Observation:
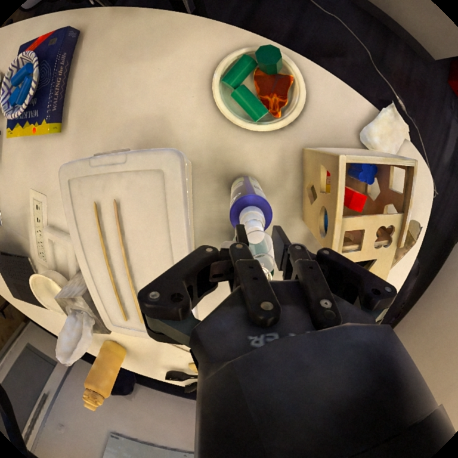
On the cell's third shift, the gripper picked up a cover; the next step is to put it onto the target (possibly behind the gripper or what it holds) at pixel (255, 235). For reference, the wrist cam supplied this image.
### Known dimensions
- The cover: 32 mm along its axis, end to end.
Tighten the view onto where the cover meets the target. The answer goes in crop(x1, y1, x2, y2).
crop(200, 210, 300, 310)
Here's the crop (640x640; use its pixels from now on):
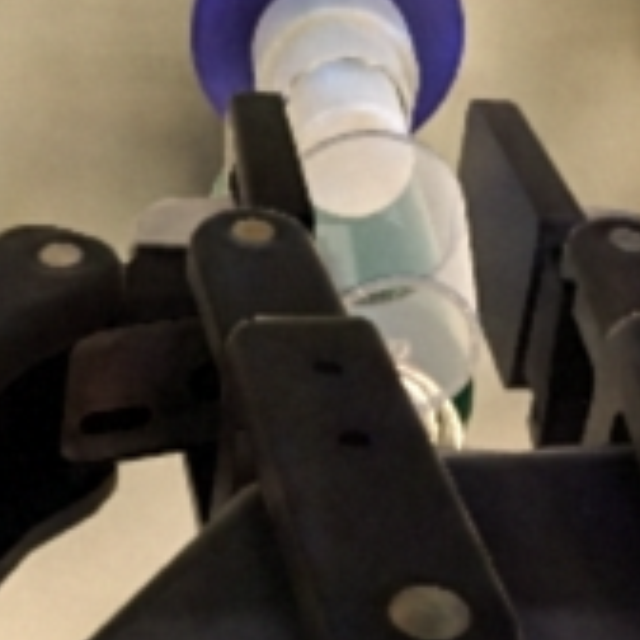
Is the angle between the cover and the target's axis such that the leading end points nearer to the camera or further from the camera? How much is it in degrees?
further, 1°
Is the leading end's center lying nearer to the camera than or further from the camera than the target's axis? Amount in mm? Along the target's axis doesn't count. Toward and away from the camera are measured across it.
nearer, 2.9 mm
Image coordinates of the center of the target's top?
(354, 165)
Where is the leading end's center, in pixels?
(365, 219)
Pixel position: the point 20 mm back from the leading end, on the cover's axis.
(385, 298)
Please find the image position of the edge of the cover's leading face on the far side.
(381, 302)
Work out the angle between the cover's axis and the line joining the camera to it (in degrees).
28°
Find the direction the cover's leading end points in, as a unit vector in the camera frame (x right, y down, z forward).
[0.01, -0.40, 0.92]
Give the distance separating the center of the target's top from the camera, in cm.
19.6 cm
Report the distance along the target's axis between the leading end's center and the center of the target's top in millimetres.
21.9 mm
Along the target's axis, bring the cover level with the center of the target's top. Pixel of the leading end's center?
(351, 147)
